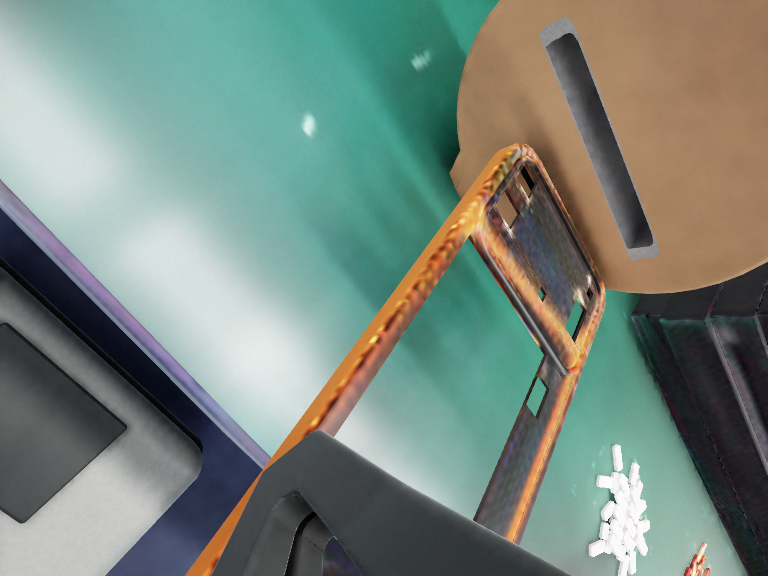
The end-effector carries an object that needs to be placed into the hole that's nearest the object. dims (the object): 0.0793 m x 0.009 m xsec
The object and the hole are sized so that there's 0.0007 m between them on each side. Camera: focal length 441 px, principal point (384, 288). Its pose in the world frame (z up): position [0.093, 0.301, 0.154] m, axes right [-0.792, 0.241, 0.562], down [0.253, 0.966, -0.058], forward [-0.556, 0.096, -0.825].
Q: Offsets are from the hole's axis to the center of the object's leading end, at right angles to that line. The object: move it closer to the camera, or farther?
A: Closer
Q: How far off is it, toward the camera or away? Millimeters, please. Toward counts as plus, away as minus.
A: -25.9 mm
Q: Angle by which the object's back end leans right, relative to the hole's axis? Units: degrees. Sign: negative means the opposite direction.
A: +10.4
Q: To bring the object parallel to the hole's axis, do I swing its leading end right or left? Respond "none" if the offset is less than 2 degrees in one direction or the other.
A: right
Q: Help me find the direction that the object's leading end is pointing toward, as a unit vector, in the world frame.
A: [-0.87, -0.48, -0.10]
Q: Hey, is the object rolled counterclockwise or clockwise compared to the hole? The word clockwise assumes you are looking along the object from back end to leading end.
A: clockwise
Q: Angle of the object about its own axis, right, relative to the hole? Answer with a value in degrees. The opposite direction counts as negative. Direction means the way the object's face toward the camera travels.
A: +1.6
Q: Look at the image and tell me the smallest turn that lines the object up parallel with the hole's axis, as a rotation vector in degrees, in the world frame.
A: [-2, 5, -9]
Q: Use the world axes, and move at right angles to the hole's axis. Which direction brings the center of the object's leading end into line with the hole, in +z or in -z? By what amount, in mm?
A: +z, 18.8 mm
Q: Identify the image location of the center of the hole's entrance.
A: (603, 150)
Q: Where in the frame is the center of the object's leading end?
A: (562, 221)
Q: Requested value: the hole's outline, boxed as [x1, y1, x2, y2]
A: [545, 29, 656, 249]
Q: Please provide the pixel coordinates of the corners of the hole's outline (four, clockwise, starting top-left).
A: (545, 45), (573, 29), (656, 245), (627, 249)
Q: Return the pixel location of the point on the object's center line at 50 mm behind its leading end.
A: (516, 313)
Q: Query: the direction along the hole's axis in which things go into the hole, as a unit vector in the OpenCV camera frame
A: [0.66, -0.57, 0.49]
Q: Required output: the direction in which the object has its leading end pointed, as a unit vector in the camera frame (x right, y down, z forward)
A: [0.52, -0.68, 0.52]
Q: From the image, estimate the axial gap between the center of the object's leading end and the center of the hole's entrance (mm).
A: 10.4 mm
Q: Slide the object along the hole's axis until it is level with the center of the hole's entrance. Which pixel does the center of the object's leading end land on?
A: (574, 208)
